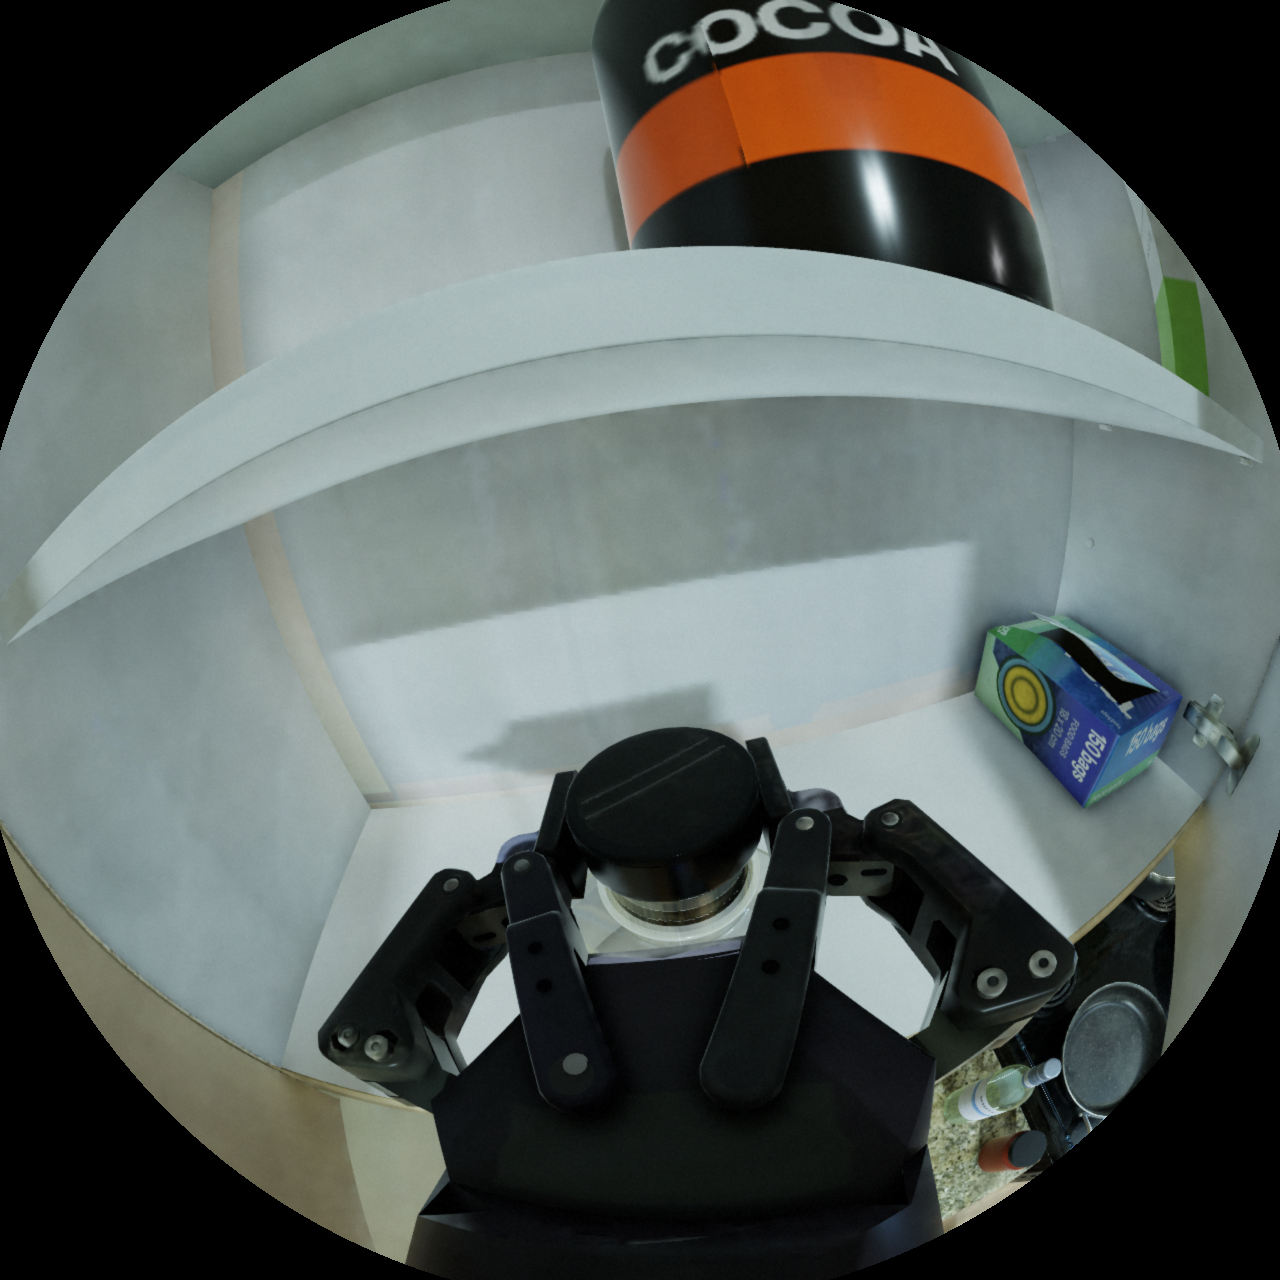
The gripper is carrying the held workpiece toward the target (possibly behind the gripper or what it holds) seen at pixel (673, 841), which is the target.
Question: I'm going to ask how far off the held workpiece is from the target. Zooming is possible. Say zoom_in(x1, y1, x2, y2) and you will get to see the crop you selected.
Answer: zoom_in(520, 680, 840, 1000)
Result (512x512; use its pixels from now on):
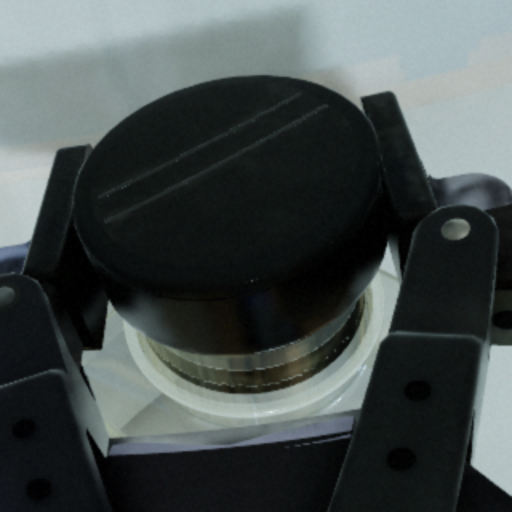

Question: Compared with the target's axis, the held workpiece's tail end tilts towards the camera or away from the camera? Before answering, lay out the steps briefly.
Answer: If it were straight, the held workpiece would be seen about 40° from end-on
It's seen about 44° from end-on
Its tail end leans 44 - 40 = 4° away from the camera, so its leading end points towards the camera
Answer: Away

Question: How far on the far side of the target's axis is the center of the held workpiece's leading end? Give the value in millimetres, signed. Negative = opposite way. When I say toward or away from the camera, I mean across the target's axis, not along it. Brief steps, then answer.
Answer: Leading end at (242, 238), target at (245, 257)
Gap along the axis ≈ 9.2 mm
Pushed straight on, it lands at (246, 267)
Its miss has a component of 9.7 px towards the camera
Scale that way ≈ 3.85 px/mm
Offset = 9.7 / 3.85 = 2.5 mm
Answer: -2.5

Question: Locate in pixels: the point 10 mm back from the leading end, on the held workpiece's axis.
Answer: (232, 201)

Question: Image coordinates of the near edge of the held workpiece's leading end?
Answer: (260, 354)

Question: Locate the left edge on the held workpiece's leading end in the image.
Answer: (101, 264)

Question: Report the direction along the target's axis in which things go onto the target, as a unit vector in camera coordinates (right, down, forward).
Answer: [0.15, 0.89, 0.43]

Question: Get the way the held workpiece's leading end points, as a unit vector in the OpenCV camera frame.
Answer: [0.22, 0.90, 0.38]

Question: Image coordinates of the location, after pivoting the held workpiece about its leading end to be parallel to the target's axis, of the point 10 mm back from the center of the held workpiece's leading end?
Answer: (236, 203)
